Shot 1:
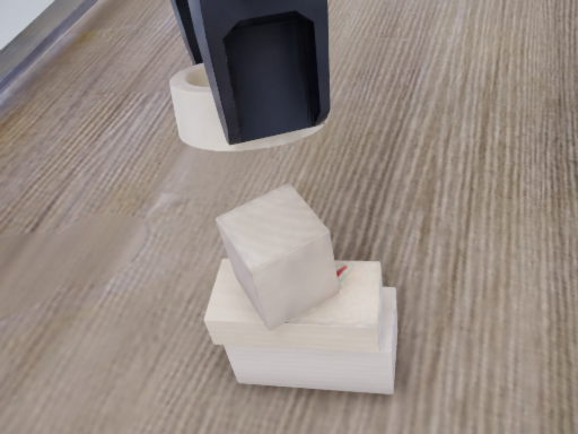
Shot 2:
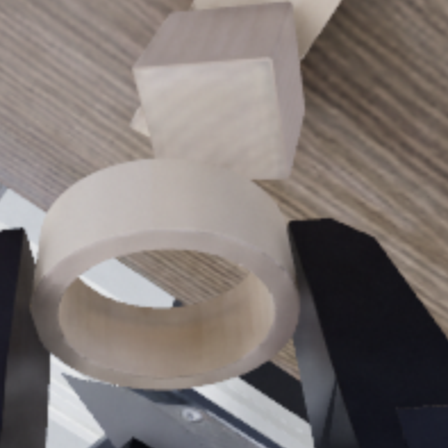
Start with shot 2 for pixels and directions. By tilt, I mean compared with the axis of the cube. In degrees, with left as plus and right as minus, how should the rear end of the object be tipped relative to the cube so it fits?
+18°

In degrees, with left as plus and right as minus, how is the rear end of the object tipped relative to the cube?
-18°

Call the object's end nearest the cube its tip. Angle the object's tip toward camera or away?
away

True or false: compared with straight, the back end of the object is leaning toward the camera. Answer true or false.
false

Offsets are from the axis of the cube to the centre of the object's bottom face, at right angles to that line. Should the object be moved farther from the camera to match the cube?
No

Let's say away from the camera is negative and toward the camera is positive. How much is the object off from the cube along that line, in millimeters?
-2 mm
